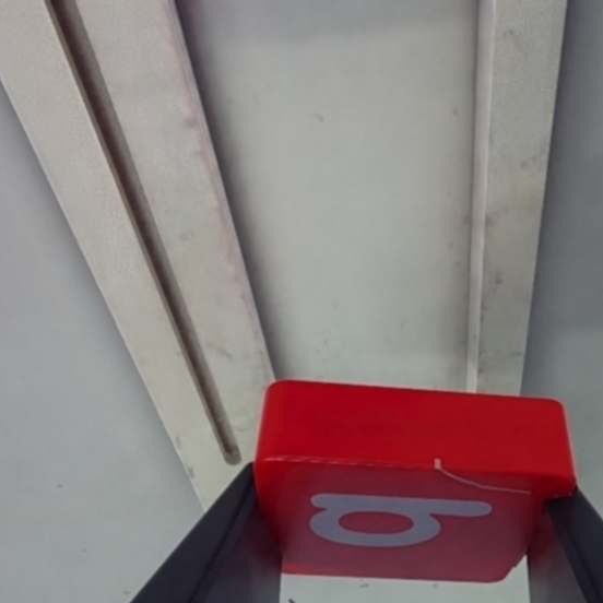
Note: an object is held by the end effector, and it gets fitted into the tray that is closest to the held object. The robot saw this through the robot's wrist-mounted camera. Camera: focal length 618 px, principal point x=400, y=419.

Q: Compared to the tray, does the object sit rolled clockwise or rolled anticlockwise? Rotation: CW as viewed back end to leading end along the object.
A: clockwise
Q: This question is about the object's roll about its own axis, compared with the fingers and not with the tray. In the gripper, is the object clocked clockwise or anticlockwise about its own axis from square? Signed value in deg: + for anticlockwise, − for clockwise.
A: -9.2
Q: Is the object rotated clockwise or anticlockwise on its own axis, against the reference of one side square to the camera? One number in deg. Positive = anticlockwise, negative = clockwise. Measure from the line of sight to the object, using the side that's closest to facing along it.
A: -6.8
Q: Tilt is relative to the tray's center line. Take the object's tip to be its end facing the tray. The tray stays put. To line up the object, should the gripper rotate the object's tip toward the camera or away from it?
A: Rotate the tip 9.0° away from the camera.
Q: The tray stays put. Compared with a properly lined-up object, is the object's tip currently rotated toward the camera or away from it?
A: The tip is rotated 9.0° toward the camera.
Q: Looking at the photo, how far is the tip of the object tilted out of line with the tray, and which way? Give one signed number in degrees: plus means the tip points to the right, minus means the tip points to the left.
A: 14.7°
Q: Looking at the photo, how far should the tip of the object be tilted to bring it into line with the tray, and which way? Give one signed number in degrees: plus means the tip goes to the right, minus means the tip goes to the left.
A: -14.7°
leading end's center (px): x=402, y=463
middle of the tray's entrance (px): x=373, y=324
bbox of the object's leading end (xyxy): [262, 375, 572, 523]
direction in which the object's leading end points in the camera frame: [0.00, -0.84, 0.55]
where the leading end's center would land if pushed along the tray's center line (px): x=361, y=326
